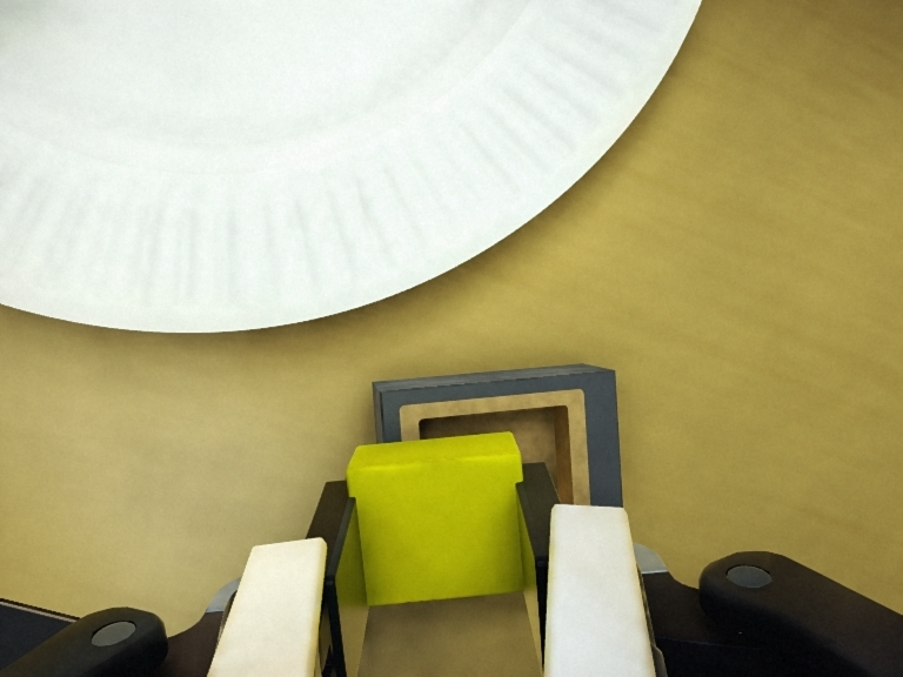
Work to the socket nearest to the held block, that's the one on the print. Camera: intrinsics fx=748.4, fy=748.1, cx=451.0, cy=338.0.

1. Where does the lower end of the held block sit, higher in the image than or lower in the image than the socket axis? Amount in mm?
lower, 3.9 mm

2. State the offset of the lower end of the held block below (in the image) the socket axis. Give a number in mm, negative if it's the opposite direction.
3.9

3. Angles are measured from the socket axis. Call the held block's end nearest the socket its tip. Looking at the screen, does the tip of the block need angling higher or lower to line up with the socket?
Lower

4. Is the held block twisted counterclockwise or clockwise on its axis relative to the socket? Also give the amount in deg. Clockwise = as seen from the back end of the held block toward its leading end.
counterclockwise, 1.7°

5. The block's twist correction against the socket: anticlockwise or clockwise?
The twist correction is clockwise.

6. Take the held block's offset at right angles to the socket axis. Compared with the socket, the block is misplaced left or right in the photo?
Left
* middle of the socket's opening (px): (498, 474)
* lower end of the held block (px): (440, 500)
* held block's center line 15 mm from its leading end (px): (439, 526)
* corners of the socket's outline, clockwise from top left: (418, 419), (567, 404), (575, 527), (427, 546)
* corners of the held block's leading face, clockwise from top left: (355, 445), (512, 430), (523, 555), (369, 569)
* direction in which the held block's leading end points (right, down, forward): [-0.01, -0.10, 0.99]
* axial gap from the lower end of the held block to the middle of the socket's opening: 4.0 mm
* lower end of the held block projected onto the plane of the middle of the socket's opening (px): (437, 495)
